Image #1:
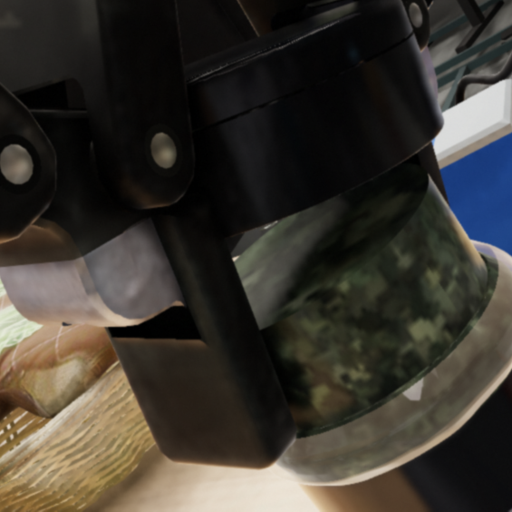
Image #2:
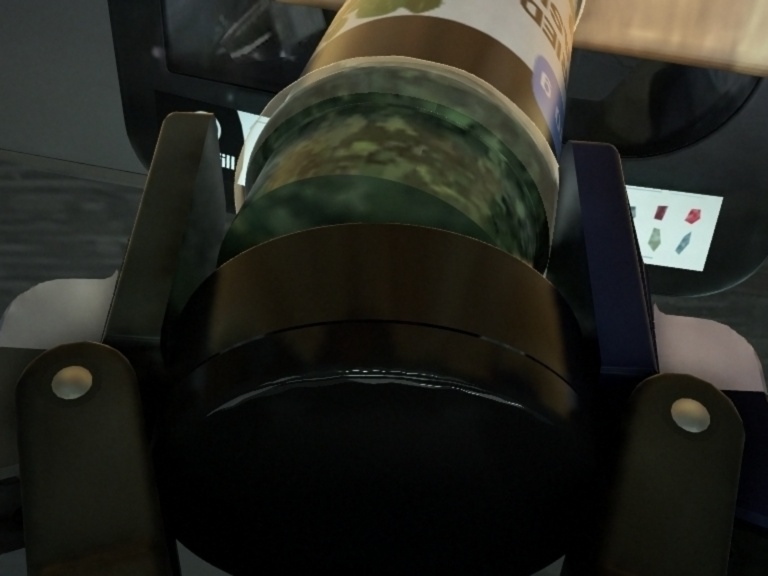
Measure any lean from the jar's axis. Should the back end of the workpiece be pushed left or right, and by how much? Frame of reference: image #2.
Left, 12°
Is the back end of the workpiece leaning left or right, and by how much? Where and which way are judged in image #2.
Right, 12°
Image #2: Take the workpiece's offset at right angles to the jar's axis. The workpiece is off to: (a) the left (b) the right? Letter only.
b
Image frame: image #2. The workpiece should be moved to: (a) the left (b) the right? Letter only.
a
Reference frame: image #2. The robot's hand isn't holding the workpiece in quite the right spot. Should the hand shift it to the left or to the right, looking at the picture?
It should shift it to the left.
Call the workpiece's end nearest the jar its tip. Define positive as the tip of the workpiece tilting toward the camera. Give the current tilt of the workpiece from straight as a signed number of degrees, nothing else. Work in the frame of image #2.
5
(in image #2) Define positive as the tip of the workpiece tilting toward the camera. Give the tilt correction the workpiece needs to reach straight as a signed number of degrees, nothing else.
-5
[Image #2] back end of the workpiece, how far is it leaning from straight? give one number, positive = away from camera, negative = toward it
+5°
